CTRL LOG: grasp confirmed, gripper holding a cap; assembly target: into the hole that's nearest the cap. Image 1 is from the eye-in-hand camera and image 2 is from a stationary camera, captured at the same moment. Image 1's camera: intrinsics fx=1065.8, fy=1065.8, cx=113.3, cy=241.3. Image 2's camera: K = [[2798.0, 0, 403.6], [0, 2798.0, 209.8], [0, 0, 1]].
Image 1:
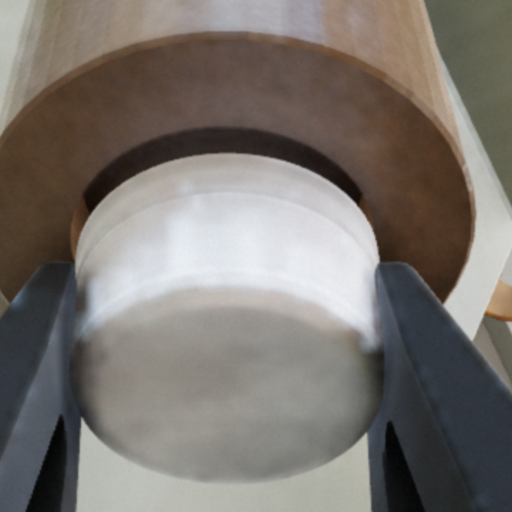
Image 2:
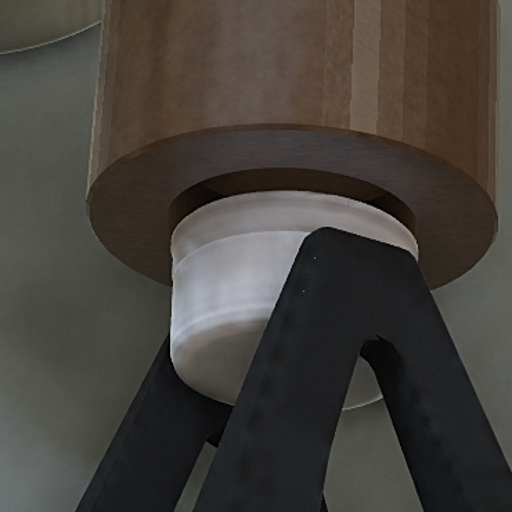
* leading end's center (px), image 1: (225, 268)
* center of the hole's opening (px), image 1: (220, 247)
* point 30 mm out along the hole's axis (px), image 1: (219, 485)
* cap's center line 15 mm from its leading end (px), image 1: (225, 378)
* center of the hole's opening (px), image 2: (292, 225)
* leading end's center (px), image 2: (295, 245)
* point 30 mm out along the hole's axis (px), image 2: (281, 444)
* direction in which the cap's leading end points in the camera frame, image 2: [0.03, -0.89, 0.45]
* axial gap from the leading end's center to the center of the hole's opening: 0.003 m
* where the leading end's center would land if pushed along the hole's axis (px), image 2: (296, 225)
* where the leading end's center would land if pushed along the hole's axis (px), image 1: (225, 249)
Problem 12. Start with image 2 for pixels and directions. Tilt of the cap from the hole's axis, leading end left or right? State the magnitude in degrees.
0°
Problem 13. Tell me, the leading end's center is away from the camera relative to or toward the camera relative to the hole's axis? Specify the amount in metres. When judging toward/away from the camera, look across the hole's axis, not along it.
0.000 m
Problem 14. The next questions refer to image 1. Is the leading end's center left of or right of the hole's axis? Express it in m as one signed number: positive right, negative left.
0.001
